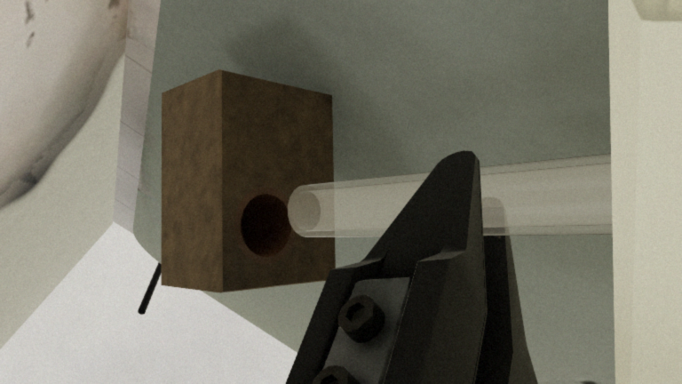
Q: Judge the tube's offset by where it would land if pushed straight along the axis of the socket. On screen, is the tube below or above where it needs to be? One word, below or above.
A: above
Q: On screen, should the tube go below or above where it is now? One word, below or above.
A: below
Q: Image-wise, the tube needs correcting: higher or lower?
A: Lower
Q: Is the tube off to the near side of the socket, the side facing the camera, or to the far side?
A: far
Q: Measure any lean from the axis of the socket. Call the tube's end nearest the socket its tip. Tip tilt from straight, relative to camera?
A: 3° toward the camera.
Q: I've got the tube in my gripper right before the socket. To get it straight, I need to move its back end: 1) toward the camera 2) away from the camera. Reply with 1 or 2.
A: 1
